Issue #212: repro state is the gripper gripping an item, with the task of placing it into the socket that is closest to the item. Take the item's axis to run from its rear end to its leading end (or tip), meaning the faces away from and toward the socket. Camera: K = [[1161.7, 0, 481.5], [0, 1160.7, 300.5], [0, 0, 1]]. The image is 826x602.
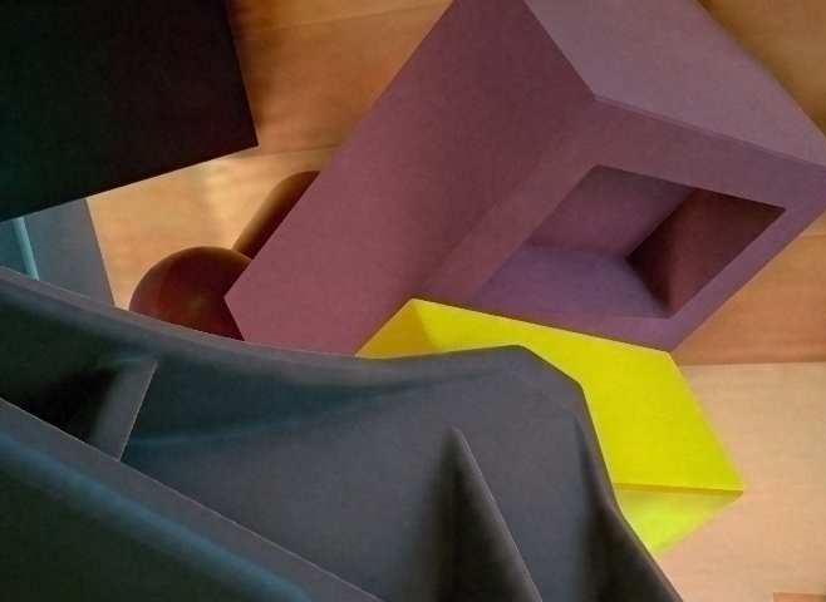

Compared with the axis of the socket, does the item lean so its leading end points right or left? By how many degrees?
5 degrees right
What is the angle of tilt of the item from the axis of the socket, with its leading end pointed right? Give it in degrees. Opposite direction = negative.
5
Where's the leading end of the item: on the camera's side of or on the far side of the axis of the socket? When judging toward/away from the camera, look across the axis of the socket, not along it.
Camera's side
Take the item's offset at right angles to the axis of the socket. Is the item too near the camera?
Yes
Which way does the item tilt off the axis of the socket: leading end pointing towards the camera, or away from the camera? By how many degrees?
5 degrees away
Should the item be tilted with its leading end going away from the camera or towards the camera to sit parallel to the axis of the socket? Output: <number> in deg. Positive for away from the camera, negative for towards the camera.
-5
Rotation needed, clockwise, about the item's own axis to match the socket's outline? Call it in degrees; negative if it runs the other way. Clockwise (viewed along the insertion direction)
-1
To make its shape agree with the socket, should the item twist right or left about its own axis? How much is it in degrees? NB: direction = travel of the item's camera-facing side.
1 degree left
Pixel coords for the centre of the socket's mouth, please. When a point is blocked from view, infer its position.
[638, 253]
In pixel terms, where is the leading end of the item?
[494, 380]
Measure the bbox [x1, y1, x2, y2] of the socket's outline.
[462, 163, 788, 319]
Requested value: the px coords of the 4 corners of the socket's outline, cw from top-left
[595, 163], [788, 208], [669, 319], [462, 307]
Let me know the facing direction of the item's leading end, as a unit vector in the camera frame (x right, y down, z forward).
[-0.37, -0.77, 0.51]
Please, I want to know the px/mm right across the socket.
5.7
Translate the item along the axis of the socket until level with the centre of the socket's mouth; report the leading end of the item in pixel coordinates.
[453, 311]
